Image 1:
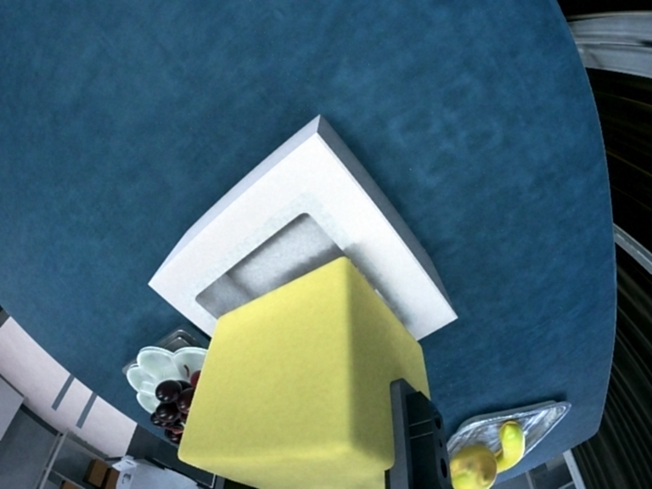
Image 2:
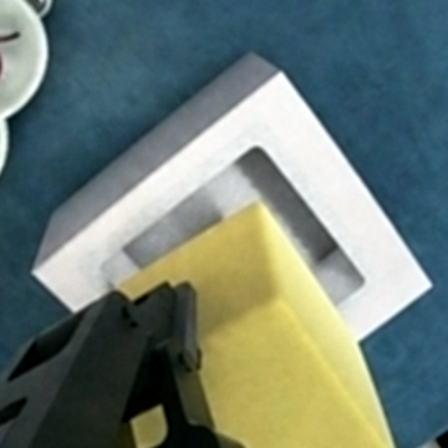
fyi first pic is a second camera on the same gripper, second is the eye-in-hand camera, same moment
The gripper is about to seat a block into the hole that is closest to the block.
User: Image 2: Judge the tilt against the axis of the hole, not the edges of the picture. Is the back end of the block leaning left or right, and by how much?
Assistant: Left, 6.6°

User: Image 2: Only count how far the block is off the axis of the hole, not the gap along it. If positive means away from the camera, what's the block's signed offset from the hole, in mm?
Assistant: +11 mm

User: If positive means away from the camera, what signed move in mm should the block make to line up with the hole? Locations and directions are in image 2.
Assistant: -11 mm

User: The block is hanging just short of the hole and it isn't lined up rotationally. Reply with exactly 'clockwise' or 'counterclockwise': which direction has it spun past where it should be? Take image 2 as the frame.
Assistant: clockwise

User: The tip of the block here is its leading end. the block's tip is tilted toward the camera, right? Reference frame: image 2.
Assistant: no

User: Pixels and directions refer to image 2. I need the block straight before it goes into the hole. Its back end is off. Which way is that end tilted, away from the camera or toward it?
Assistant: Toward the camera.

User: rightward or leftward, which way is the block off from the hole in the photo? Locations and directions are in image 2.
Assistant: leftward

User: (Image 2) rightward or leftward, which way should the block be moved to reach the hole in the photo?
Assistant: rightward
